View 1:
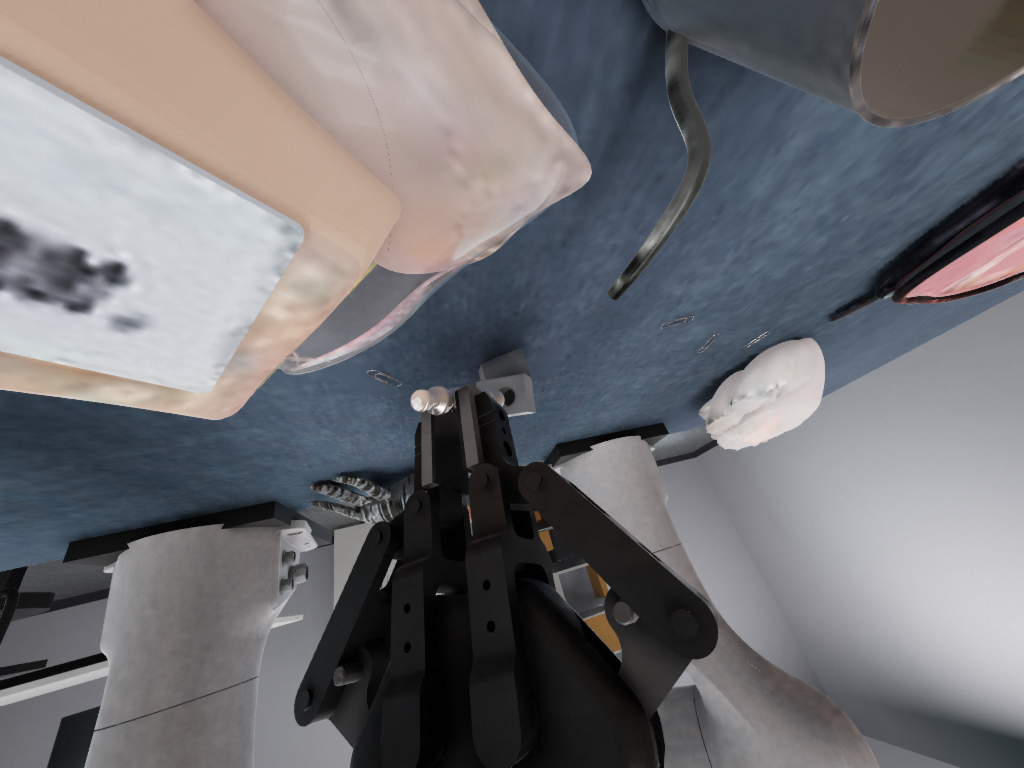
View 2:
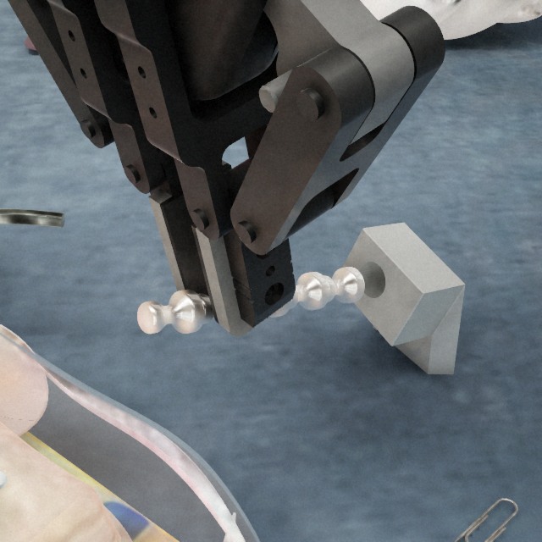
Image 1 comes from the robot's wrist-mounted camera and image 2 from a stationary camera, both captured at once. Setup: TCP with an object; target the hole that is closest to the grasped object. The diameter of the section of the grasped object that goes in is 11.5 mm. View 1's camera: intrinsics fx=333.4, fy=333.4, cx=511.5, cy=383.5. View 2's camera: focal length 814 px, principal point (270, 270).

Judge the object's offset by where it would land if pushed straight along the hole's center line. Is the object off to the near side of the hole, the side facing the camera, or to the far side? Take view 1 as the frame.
far

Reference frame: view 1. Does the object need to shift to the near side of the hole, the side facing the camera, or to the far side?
near

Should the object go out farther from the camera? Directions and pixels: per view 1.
No

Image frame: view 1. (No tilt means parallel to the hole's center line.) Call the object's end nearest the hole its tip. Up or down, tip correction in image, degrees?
Down 4°

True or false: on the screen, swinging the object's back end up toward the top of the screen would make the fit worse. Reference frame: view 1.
False

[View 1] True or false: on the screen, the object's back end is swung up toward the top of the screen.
False

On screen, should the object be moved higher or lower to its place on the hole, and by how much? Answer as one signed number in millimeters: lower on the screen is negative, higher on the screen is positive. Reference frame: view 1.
+3.3 mm

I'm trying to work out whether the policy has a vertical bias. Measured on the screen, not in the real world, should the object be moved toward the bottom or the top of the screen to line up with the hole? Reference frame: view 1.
Top
